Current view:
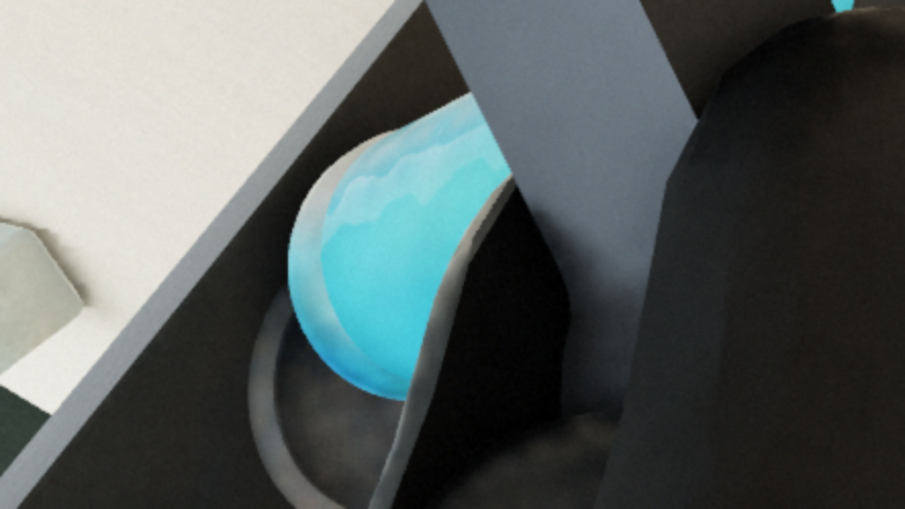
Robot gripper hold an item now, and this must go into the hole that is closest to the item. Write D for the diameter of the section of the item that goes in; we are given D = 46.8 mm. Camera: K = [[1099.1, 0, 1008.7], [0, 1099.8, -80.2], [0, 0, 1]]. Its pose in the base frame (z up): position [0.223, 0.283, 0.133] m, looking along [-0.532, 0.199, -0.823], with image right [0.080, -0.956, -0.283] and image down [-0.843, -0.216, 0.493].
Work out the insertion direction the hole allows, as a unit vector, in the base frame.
[-0.65, 0.76, 0.00]

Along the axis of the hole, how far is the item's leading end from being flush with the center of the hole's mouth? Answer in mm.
4.4 mm

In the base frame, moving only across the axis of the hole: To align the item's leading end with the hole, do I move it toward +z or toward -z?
+z

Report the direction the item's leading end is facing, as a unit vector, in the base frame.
[-0.60, 0.79, 0.11]

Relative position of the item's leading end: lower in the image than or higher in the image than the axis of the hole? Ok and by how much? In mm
16.6 mm higher

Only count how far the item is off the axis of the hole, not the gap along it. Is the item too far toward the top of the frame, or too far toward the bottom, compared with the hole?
Too far toward the top

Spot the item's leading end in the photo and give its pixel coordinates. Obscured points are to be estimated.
(419, 263)

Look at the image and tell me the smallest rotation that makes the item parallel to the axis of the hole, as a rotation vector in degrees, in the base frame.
[-5, -4, 3]

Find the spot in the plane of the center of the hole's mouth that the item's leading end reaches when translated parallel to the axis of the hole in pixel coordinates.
(407, 268)

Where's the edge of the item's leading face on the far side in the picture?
(525, 226)

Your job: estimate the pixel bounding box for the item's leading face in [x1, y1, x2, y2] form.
[282, 136, 531, 402]

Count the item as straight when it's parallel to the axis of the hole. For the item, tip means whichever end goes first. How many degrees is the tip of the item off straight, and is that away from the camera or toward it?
7.1°, toward the camera

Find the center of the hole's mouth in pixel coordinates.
(427, 362)

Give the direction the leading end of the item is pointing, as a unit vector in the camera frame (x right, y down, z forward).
[-0.83, 0.40, 0.39]

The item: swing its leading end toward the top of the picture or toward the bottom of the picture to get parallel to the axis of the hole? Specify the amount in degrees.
0.6 degrees up
